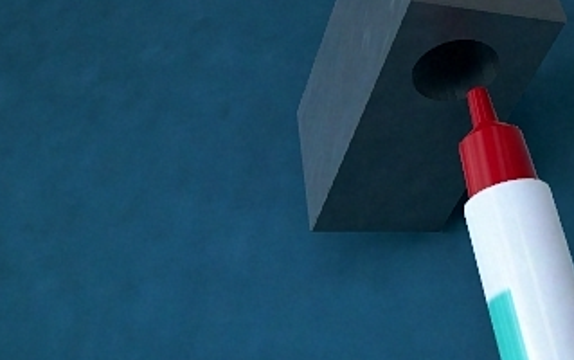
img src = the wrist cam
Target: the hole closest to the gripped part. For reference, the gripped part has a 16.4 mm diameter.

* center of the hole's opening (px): (456, 71)
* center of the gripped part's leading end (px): (476, 91)
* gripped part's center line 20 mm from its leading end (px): (502, 182)
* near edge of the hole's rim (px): (447, 42)
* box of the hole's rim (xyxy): [411, 39, 499, 101]
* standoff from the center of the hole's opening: 6 mm
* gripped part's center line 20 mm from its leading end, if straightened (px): (501, 173)
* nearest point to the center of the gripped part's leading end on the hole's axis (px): (462, 95)
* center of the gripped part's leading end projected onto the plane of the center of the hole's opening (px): (469, 68)
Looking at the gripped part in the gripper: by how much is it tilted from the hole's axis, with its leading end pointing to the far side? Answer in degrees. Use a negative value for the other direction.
-11
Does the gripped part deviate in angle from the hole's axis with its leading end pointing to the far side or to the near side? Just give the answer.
near side
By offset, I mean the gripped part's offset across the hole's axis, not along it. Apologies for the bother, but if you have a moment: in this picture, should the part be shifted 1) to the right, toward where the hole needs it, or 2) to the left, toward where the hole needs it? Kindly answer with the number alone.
2
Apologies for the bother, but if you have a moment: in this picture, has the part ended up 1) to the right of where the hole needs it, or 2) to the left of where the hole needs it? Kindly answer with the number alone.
1
